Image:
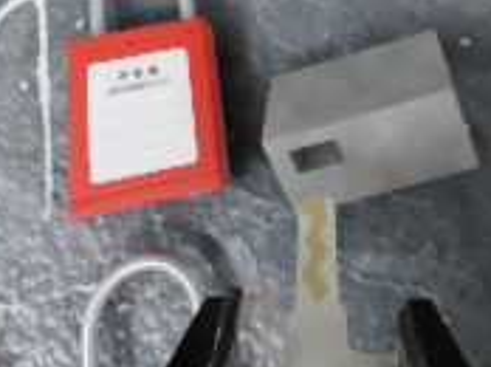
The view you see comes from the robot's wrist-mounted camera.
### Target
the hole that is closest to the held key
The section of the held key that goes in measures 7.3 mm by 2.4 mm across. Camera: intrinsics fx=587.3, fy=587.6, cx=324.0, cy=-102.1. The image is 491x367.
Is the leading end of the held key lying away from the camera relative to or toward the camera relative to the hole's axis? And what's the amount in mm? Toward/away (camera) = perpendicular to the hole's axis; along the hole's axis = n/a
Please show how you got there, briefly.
Leading end at (315, 200), hole at (316, 156)
Gap along the axis ≈ 20.3 mm
Pushed straight in, it lands at (318, 131)
Its miss has a component of 25.5 px toward the camera
Scale that way ≈ 3.48 px/mm
Offset = 25.5 / 3.48 = 7.3 mm
Answer: toward, 7.3 mm
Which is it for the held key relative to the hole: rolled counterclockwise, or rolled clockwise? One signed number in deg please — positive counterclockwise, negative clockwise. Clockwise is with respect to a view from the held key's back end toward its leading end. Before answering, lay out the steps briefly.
Across its leading end, its midline runs from (299, 204) to (332, 196)
Matched to the hole, that would run from (299, 205) to (331, 195)
So it's rolled about 2° clockwise
Answer: -2
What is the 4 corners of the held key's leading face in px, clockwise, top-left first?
(297, 200), (330, 191), (333, 200), (301, 209)
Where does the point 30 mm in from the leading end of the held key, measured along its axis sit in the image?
(315, 358)
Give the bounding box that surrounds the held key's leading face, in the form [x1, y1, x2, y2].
[297, 191, 333, 209]
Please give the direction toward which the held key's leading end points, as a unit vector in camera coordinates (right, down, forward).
[-0.01, -0.32, 0.95]
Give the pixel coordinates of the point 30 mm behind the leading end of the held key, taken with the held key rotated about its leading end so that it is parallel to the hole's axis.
(309, 358)
